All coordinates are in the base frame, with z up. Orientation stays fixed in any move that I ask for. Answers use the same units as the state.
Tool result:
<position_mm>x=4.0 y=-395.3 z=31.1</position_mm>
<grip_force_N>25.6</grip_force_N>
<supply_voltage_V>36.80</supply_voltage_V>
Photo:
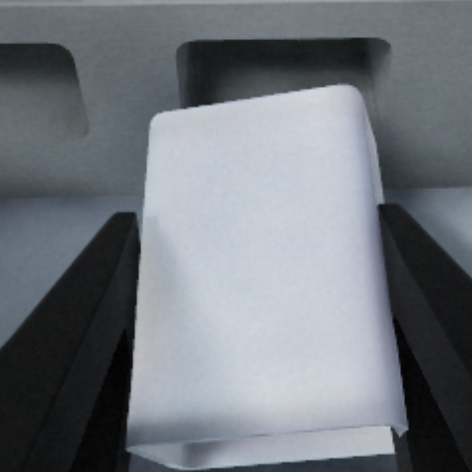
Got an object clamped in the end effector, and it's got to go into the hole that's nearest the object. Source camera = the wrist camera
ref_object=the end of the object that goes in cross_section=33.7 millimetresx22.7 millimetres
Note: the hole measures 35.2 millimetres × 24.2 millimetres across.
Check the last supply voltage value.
36.80 V
